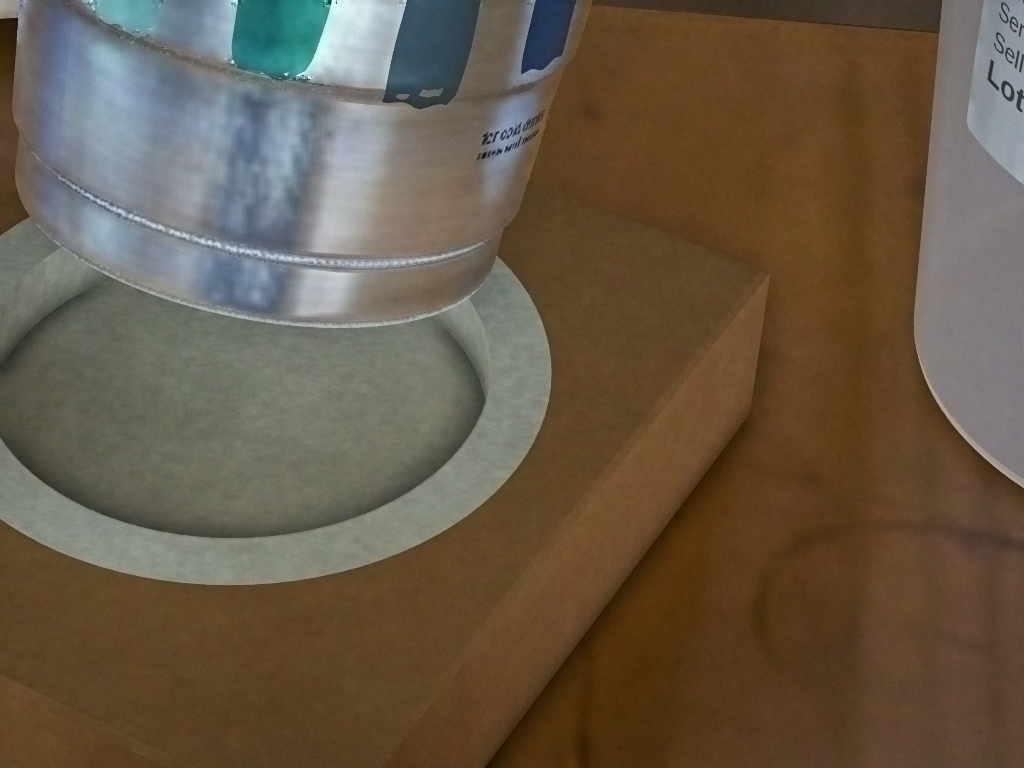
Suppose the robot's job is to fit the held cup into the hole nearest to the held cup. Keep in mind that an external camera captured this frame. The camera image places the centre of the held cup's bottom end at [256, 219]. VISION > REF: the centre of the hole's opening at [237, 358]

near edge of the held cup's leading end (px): [270, 327]
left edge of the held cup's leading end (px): [14, 180]
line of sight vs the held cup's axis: 67°
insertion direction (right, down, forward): [-0.05, 0.74, 0.67]
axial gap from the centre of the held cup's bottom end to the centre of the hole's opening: 23.1 mm
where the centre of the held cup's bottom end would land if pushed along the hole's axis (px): [257, 347]
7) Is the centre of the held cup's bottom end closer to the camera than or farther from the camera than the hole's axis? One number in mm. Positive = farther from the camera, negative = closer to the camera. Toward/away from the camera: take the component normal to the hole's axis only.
2.3
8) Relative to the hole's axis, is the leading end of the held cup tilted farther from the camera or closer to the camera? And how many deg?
15° closer
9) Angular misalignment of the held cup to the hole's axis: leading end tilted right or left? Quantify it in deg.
10° left
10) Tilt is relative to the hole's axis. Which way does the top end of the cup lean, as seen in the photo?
Right
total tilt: 18°
